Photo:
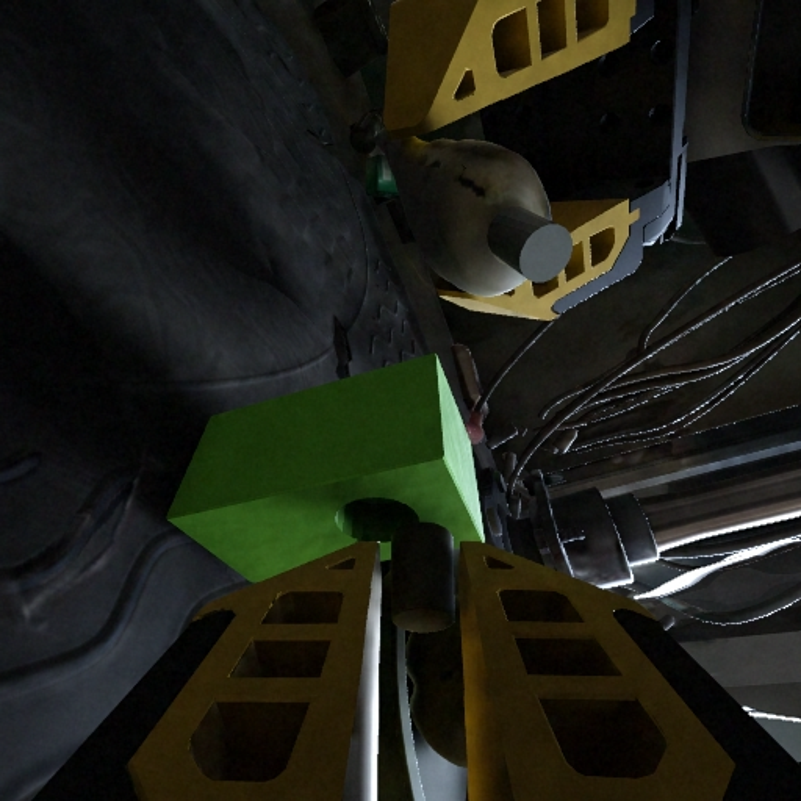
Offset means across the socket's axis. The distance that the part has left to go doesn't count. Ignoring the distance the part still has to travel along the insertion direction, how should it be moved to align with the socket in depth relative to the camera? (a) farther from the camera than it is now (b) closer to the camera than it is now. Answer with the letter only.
b
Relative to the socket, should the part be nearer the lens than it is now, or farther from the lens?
Nearer
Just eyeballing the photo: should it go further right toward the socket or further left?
It should go further left.
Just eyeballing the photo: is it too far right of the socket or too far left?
It's too far right.
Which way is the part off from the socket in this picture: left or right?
right
